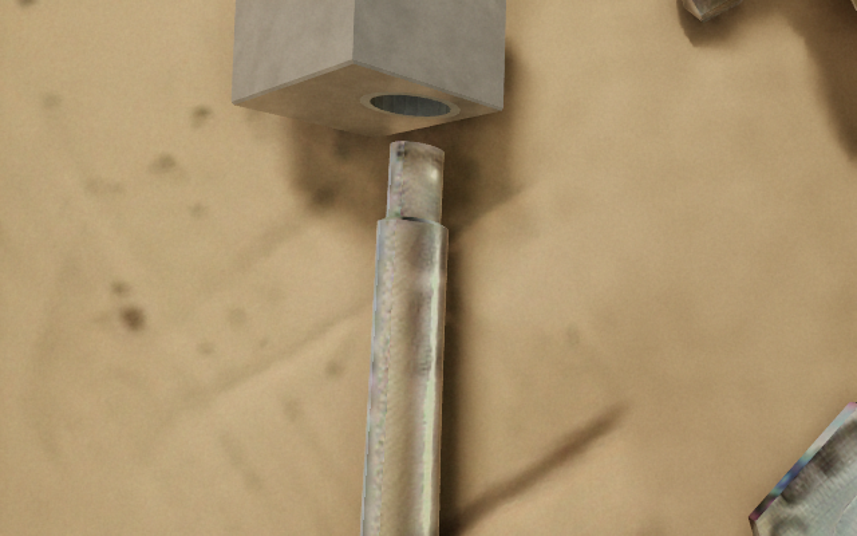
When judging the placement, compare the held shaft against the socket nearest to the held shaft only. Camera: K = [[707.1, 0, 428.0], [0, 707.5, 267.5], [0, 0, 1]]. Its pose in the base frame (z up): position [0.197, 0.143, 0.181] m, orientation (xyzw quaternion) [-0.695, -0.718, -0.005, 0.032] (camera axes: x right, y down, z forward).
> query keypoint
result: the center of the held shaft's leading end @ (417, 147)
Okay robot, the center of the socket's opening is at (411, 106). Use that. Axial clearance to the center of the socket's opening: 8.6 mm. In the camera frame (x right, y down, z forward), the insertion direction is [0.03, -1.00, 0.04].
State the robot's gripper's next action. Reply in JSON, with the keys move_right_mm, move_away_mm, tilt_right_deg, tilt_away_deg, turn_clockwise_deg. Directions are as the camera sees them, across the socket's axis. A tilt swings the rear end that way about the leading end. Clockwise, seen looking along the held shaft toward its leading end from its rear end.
{"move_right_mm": -1.6, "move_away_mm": 0.2, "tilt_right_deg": 1, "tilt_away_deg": 1, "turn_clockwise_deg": 0}
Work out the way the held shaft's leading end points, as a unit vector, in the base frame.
[-1.00, 0.01, -0.02]
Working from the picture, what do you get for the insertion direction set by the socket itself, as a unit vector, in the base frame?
[-1.00, 0.00, 0.00]
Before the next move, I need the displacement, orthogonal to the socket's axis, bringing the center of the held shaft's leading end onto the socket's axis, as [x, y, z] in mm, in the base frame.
[0.0, -1.6, -0.2]
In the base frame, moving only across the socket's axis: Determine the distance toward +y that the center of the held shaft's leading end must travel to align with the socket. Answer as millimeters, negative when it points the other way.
-2
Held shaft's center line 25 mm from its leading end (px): (412, 268)
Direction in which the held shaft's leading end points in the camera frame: [0.04, -1.00, 0.06]
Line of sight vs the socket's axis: 75 deg
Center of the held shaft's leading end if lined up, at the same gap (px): (409, 147)
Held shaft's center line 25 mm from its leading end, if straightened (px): (413, 268)
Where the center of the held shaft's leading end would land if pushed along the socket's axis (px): (418, 106)
